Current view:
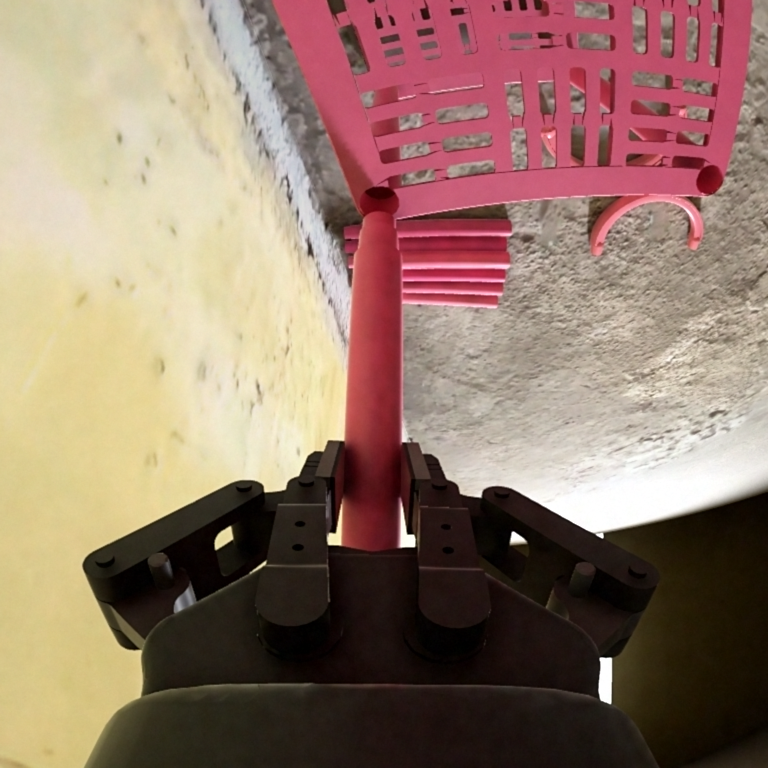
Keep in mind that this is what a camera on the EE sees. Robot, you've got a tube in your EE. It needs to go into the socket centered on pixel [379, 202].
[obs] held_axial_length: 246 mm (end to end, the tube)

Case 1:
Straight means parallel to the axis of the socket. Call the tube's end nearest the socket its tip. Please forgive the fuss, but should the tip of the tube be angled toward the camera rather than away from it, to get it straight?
No
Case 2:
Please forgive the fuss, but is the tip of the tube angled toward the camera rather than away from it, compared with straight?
Yes
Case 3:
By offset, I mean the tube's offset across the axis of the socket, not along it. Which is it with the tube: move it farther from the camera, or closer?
Move it closer to the camera, 11.0 mm.
